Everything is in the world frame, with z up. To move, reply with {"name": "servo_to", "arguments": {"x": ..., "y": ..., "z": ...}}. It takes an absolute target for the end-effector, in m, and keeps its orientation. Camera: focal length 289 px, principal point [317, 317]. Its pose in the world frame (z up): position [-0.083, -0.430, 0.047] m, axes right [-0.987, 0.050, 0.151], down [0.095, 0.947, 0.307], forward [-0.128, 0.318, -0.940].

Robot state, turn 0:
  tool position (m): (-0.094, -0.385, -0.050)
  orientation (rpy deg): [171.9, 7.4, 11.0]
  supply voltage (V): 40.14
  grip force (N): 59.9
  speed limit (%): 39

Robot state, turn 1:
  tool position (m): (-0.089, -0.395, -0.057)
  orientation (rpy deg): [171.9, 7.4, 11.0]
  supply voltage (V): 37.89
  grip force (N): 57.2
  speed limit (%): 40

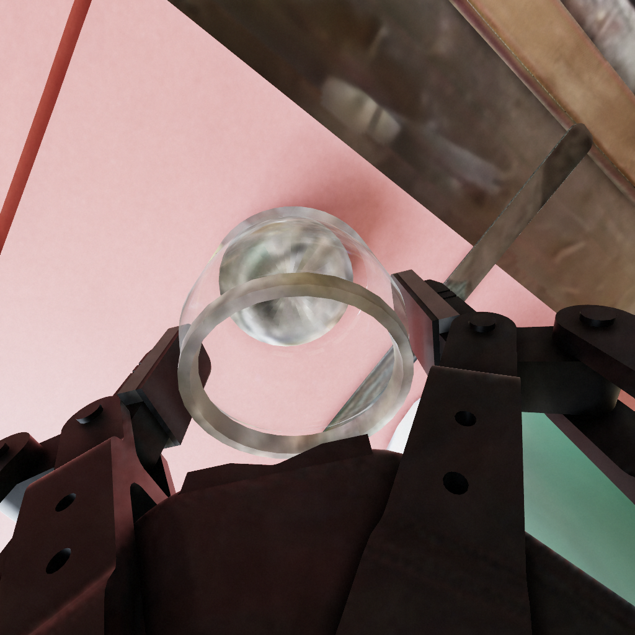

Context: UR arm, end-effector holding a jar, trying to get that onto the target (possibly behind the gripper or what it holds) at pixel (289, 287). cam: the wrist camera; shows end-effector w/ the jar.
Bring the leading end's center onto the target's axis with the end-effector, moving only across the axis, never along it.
{"name": "servo_to", "arguments": {"x": -0.087, "y": -0.394, "z": -0.057}}
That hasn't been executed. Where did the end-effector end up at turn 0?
(-0.094, -0.385, -0.050)
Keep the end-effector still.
{"name": "servo_to", "arguments": {"x": -0.089, "y": -0.395, "z": -0.057}}
